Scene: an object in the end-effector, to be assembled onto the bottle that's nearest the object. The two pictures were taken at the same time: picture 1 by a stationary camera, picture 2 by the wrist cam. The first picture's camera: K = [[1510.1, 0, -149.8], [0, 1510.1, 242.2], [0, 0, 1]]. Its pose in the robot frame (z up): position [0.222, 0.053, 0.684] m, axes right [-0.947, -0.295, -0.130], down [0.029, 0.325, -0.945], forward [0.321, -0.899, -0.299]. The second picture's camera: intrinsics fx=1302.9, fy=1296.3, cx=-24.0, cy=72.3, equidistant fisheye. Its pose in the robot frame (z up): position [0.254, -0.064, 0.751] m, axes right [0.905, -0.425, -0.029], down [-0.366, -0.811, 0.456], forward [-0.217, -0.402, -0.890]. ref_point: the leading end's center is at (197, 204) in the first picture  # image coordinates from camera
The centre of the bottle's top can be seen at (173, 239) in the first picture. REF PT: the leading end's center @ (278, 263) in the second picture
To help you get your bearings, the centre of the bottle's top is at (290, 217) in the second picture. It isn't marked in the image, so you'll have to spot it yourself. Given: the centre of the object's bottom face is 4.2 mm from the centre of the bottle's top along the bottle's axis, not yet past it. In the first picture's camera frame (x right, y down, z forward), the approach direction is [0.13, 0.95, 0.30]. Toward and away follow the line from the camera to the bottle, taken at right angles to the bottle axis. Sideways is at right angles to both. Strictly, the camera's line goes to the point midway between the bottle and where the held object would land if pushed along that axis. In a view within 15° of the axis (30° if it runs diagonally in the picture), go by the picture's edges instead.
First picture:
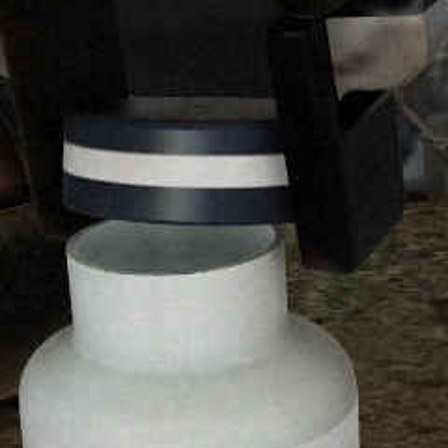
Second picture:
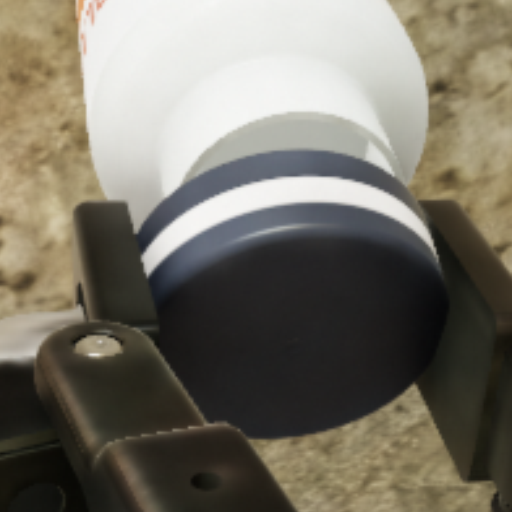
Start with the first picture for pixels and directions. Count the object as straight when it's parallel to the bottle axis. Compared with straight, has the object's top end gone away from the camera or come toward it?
Away

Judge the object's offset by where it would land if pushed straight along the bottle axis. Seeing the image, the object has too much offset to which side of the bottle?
The right

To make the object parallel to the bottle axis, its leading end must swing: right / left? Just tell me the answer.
right

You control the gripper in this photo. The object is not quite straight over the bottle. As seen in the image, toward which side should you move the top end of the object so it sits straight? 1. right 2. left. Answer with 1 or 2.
2

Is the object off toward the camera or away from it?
away

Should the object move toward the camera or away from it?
toward
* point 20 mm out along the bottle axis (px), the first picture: (163, 108)
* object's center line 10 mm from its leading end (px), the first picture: (199, 137)
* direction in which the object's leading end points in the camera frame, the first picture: [0.01, 0.98, 0.18]
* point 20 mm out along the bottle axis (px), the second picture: (319, 309)
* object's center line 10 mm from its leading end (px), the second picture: (289, 320)
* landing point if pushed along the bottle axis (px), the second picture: (273, 244)
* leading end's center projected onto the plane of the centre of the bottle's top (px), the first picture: (199, 231)

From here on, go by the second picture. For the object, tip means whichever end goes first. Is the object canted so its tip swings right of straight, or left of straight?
Right

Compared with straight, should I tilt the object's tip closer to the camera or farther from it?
Farther from the camera.

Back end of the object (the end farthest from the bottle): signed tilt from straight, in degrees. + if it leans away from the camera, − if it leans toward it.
9°

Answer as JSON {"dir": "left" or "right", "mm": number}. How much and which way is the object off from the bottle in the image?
{"dir": "left", "mm": 3.2}

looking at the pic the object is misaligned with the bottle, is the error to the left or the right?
to the left
